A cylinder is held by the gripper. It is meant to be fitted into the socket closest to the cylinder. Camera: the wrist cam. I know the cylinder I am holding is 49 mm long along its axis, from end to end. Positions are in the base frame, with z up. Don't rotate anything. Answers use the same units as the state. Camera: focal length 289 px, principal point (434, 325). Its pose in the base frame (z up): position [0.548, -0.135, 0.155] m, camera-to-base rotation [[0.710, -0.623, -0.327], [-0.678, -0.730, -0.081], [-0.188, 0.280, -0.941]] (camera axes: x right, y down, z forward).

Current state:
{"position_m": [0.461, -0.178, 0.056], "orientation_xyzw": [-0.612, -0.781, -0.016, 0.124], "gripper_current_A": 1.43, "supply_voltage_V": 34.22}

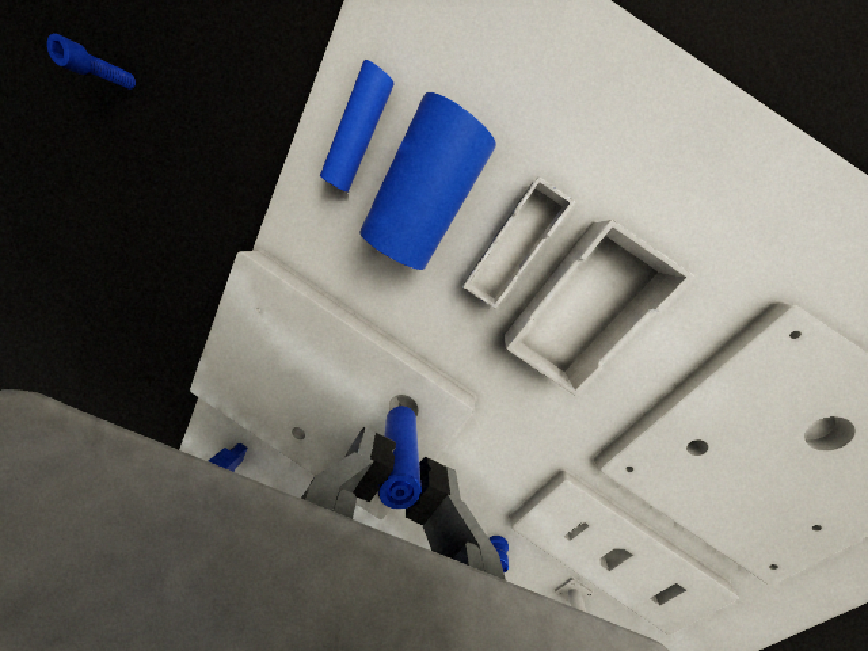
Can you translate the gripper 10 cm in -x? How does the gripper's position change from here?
[-0.100, 0.000, 0.000]
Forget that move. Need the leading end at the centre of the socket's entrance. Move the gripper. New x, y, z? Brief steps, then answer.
Now at [0.461, -0.178, 0.056]
Move by [0.002, 0.002, -0.005]
x: 0.461 + 0.002 = 0.463
y: -0.178 + 0.002 = -0.176
z: 0.056 - 0.005 = 0.051
Final answer: [0.463, -0.176, 0.051]
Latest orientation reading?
[-0.612, -0.781, -0.016, 0.124]
